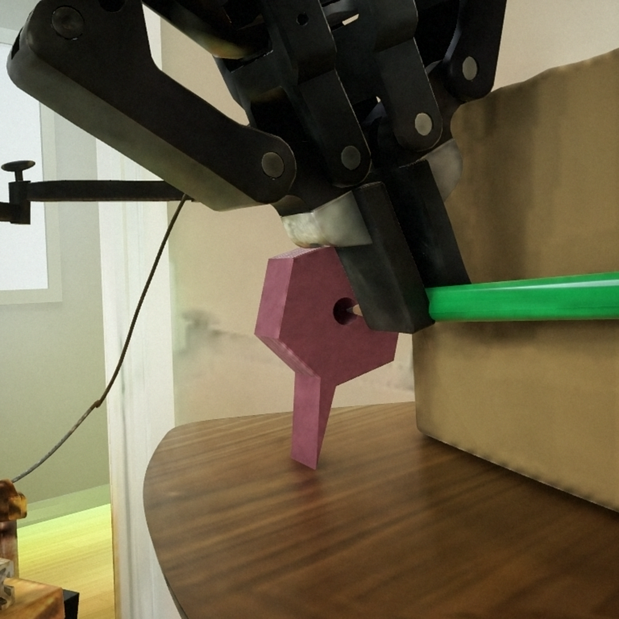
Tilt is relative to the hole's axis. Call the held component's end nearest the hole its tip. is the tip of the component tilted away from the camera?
yes
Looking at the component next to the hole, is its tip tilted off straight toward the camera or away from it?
Its tip is tilted off away from the camera.
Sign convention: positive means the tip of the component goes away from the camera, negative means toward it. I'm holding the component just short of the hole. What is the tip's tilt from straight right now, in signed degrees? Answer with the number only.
2
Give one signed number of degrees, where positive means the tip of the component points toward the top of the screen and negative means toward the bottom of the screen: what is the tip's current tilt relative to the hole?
-4
